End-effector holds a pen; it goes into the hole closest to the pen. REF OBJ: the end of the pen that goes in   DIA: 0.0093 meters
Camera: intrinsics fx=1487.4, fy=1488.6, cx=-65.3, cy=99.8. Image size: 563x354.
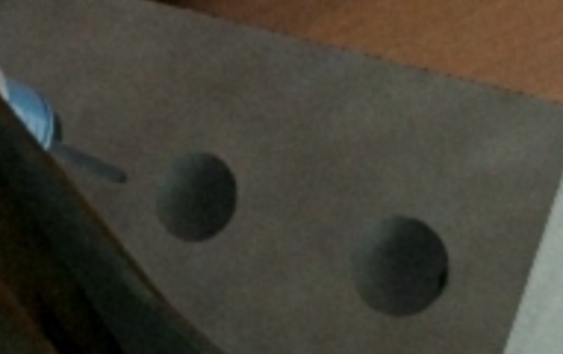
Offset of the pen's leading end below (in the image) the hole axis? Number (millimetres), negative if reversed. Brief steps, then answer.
Leading end at [124, 178], hole at [195, 196]
Gap along the axis ≈ 16.0 mm
Pushed straight in, it lands at [191, 198]
Its miss has a component of 3.0 px toward the bottom of the picture
Scale that way ≈ 8.21 px/mm
Offset = 3.0 / 8.21 = 0.4 mm
=> 0.4
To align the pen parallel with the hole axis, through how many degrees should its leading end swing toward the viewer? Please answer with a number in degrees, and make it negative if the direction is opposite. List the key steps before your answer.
If it were straight, the pen would be seen about 32° from end-on
It's seen about 31° from end-on
Its tail end leans 32 - 31 = 1° toward the viewer, so its leading end points away from the viewer
=> 1
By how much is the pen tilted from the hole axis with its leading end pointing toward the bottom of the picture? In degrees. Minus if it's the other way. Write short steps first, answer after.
Leading end at [124, 178]
10 mm back along its center line: [80, 159]
If it were straight, that would be at [77, 165]
The difference has a component of 6.2 px toward the top of the picture
At about 9.23 px/mm, that's 6.2 / 9.23 = 0.7 mm
Its tail end leans asin(0.7 / 10) = 4° that way, so its leading end points toward the bottom of the picture
=> 4
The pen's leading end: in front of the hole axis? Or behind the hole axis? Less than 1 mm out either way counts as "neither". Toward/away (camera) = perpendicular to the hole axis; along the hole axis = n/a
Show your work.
Leading end at [124, 178], hole at [195, 196]
Gap along the axis ≈ 16.0 mm
Pushed straight in, it lands at [191, 198]
Its miss has a component of 3.5 px away from the viewer
Scale that way ≈ 7.29 px/mm
Offset = 3.5 / 7.29 = 0.5 mm
=> neither
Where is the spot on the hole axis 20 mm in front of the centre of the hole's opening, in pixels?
[110, 171]
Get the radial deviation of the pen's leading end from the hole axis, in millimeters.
0.6
